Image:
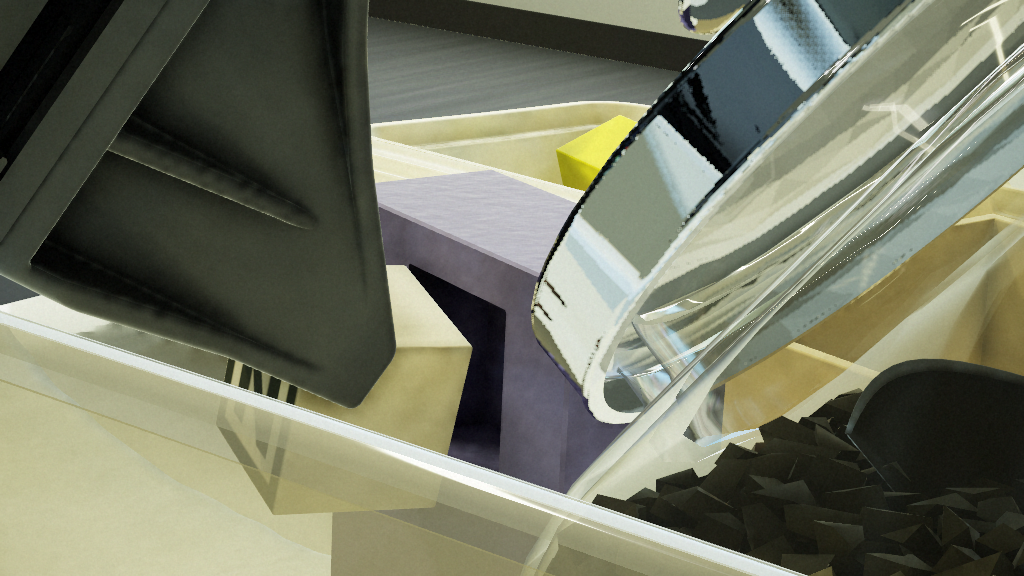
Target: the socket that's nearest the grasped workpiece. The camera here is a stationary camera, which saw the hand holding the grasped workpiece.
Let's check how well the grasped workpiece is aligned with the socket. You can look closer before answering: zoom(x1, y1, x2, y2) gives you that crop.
zoom(200, 186, 590, 576)
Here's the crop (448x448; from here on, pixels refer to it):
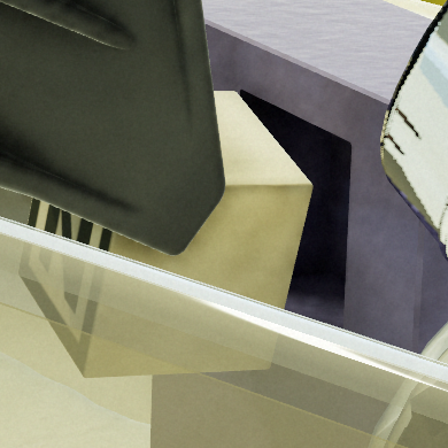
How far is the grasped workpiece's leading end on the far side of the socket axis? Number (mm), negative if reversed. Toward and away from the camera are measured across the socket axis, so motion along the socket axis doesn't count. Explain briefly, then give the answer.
Leading end at (254,228), socket at (290,218)
Gap along the axis ≈ 5.0 mm
Pushed straight in, it lands at (282,223)
Its miss has a component of 8.0 px to the far side
Scale that way ≈ 3.58 px/mm
Offset = 8.0 / 3.58 = 2.2 mm
So: 2.2
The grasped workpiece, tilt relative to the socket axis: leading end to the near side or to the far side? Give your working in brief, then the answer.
Leading end at (254,228)
20 mm back along its center line: (128,231)
If it were straight, that would be at (135,248)
The difference has a component of 5.8 px to the far side
At about 3.37 px/mm, that's 5.8 / 3.37 = 1.7 mm
Its back end leans asin(1.7 / 20) = 5° that way, so its leading end points to the near side
So: near side
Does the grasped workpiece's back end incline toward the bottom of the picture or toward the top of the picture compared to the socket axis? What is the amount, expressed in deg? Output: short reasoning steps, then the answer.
Leading end at (254,228)
20 mm back along its center line: (128,231)
If it were straight, that would be at (135,248)
The difference has a component of 18.1 px toward the top of the picture
At about 6.99 px/mm, that's 18.1 / 6.99 = 2.6 mm
Its back end leans asin(2.6 / 20) = 7° that way, so its leading end points toward the bottom of the picture
So: up, 7°
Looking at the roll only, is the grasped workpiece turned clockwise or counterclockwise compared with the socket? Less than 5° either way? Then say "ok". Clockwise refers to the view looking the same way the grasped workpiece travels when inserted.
clockwise
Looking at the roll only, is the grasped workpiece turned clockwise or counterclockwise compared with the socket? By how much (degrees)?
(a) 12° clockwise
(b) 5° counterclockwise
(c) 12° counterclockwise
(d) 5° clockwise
a
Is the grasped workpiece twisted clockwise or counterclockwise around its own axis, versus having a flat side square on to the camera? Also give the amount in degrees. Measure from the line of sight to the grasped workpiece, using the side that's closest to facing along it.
clockwise, 30°
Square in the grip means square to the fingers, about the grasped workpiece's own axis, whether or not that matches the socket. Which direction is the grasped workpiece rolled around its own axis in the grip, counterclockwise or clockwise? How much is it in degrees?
clockwise, 1°
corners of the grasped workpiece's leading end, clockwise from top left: (237,90), (316,183), (271,370), (196,270)
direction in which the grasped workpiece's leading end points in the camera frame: [0.88, 0.00, 0.47]
